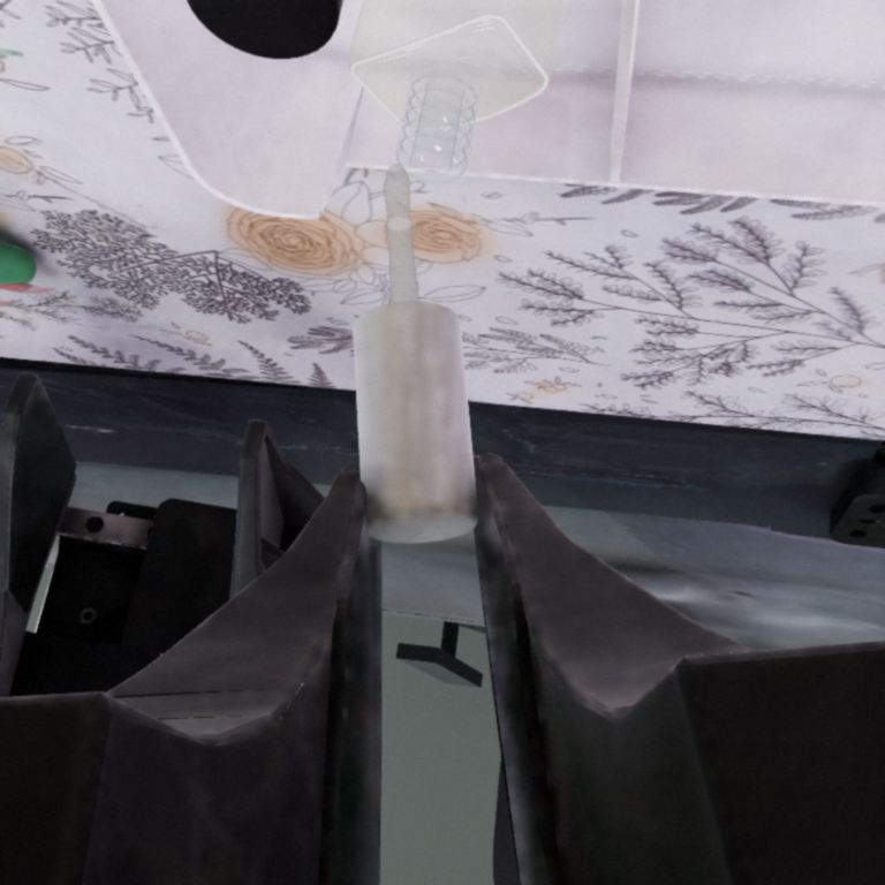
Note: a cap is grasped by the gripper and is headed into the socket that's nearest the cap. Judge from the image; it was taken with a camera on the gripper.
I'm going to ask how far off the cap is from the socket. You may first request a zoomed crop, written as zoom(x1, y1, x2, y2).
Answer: zoom(200, 50, 500, 350)
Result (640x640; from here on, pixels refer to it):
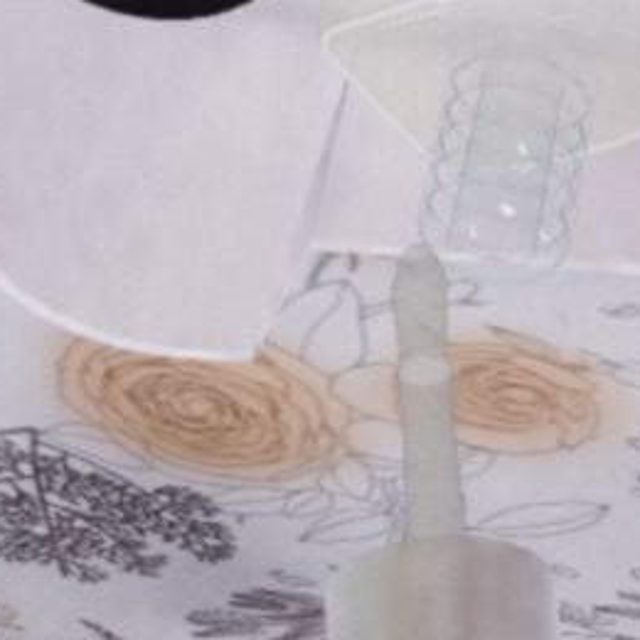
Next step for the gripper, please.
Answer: Tilt the cap's tail end 13° to the left and 3° away from the viewer, pivoting on its leading end. Shift the cap 5.2 mm to the right and 3.5 mm away from the viewer. Then slide it straight in.
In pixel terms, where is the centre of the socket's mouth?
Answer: (491, 245)
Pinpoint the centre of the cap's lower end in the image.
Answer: (416, 251)
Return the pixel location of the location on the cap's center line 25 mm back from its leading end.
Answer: (438, 561)
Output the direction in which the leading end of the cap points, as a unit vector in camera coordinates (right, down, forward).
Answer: [-0.08, -0.93, 0.35]
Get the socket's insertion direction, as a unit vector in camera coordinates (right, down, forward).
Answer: [0.16, -0.93, 0.33]
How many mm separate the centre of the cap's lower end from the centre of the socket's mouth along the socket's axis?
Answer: 4.3 mm
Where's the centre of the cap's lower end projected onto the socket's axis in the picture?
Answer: (481, 294)
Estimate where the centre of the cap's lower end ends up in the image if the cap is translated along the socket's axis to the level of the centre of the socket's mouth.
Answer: (426, 201)
